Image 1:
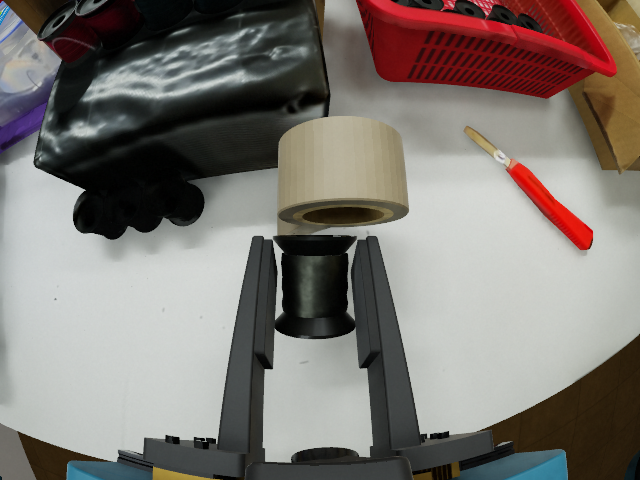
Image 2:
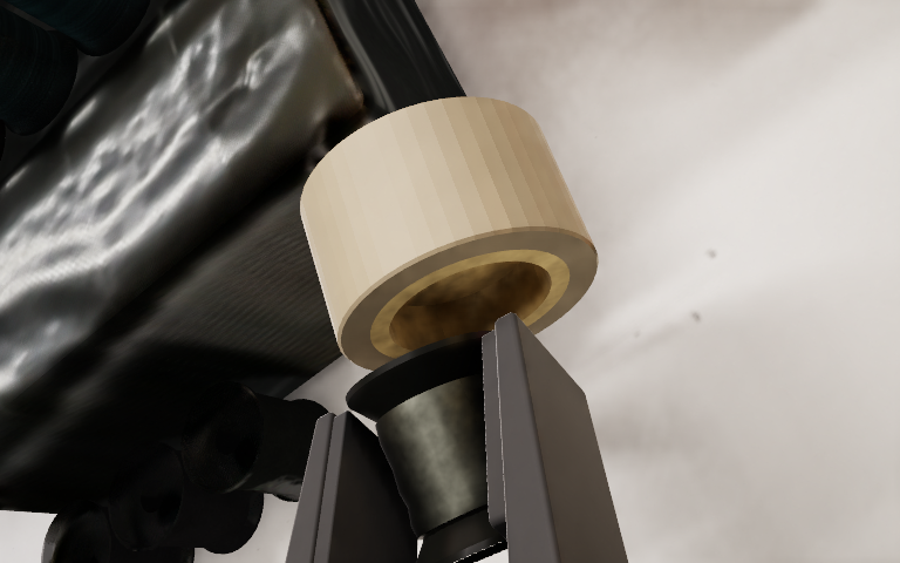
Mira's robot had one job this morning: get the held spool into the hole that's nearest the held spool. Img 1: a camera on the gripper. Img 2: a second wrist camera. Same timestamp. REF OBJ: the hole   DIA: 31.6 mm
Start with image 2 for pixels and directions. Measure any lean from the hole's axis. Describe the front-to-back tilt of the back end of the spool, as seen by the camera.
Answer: Leaning away from the camera
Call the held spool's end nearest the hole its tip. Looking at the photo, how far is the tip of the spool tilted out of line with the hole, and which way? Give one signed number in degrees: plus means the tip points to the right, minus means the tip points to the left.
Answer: -3°
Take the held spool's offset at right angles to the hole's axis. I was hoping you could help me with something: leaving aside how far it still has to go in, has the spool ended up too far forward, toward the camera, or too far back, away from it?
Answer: back
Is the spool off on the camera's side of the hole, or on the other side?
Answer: the other side
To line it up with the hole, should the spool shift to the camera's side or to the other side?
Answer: the camera's side
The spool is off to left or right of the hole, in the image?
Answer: Left
